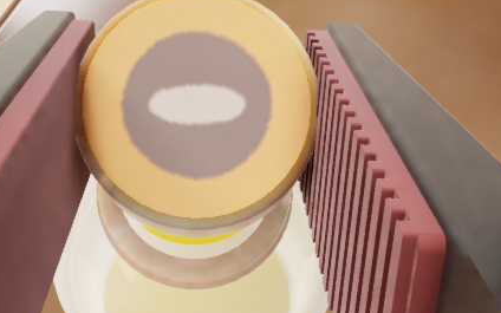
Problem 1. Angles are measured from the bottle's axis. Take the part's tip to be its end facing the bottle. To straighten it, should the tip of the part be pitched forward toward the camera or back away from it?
The tip should be pitched forward toward the camera.
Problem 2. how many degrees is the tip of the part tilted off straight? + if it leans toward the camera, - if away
-9°
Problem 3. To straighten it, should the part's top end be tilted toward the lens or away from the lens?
Away from the lens, 9 degrees.
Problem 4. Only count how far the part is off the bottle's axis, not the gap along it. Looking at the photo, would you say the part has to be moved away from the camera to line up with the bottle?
No
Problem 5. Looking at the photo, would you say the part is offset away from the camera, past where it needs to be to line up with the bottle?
Yes
